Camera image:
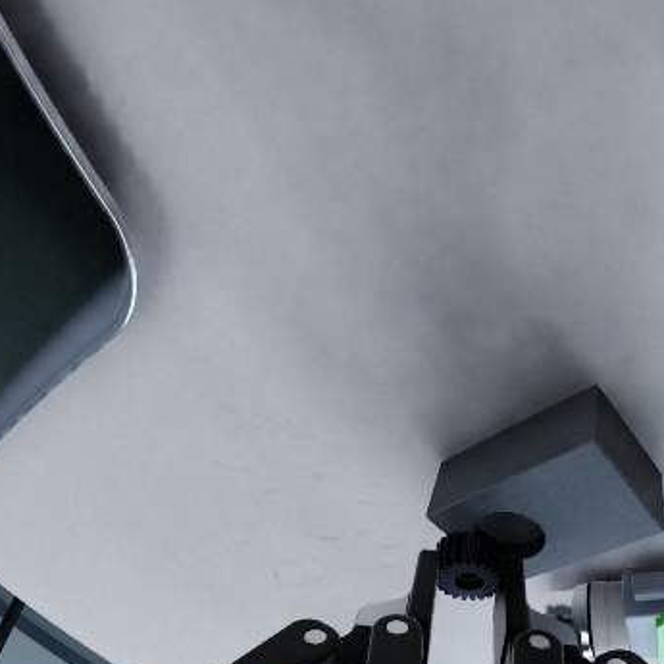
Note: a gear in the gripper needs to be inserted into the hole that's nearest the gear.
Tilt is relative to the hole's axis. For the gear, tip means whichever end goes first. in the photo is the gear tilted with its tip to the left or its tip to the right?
left
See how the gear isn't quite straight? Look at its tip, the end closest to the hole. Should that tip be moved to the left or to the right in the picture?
Right
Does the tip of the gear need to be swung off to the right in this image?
Yes.
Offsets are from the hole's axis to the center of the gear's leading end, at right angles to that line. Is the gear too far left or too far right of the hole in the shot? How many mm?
Left, 10.7 mm
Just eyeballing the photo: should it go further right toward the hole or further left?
It should go further right.
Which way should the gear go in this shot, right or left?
It should go right.
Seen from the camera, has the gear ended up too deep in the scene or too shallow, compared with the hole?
Too deep
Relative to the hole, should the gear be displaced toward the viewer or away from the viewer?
Toward the viewer
